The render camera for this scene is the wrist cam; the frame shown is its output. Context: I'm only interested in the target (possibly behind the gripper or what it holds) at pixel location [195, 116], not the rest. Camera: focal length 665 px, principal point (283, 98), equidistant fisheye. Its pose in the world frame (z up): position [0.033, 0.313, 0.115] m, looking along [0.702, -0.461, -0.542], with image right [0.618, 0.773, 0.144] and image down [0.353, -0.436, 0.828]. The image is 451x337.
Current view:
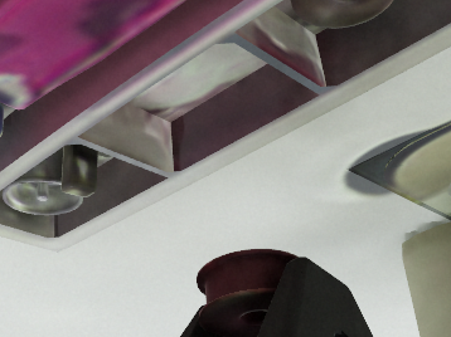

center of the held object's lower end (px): (252, 276)
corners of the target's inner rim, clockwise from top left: (76, 136), (225, 37), (320, 95), (174, 175)
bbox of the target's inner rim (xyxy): [76, 37, 320, 175]
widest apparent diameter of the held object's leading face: 111 px
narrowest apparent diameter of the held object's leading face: 51 px
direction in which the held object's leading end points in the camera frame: [-0.12, -0.73, 0.67]
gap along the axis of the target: 36 mm
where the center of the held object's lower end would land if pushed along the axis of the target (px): (231, 112)
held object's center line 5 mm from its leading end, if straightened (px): (255, 302)
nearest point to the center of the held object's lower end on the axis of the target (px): (211, 281)
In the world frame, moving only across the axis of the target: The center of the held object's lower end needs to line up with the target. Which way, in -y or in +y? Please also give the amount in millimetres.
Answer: -y, 6 mm
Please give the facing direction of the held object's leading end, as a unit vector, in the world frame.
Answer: [0.14, -0.09, -0.99]
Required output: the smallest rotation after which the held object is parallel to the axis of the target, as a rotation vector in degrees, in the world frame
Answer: [5, 8, 0]
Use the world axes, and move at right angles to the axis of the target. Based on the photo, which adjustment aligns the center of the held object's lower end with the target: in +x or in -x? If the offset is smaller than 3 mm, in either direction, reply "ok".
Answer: -x
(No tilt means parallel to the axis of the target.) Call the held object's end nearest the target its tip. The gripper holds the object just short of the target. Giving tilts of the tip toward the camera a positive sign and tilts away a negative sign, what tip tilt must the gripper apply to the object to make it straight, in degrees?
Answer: +9°
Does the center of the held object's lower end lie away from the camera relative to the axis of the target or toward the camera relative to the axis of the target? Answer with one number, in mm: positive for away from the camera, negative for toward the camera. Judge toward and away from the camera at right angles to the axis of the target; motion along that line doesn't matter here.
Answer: 0
